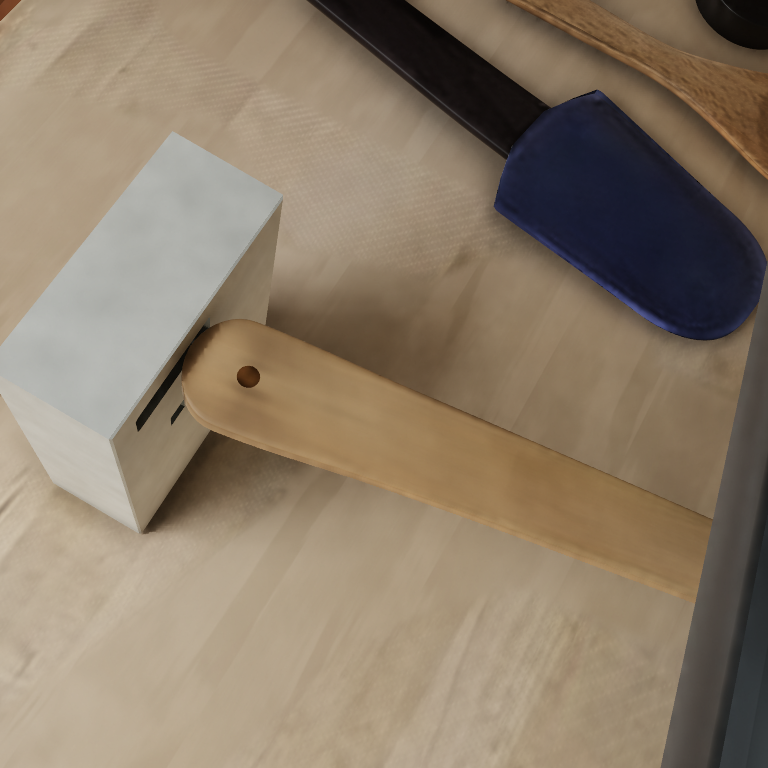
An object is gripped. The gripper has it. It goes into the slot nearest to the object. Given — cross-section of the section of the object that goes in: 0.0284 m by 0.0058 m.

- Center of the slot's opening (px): [174, 373]
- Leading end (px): [186, 356]
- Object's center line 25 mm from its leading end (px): [283, 395]
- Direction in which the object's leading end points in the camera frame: [-0.92, -0.37, -0.07]
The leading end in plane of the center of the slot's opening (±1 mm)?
Yes
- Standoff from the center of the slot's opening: 0.8 mm
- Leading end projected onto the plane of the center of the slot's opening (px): [183, 354]
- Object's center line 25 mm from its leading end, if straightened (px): [276, 408]
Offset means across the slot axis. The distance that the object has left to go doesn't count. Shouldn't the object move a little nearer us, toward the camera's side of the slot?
No
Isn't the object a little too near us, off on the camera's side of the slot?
Yes
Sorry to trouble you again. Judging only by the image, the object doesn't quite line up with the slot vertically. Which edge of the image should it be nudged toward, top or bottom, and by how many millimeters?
Bottom, 5.1 mm
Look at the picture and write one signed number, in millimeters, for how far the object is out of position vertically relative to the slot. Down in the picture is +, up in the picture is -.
-5.1 mm
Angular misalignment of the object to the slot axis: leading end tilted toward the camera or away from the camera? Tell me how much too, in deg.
5° toward
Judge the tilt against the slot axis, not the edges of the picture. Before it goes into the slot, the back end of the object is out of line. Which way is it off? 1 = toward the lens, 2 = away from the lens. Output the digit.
2
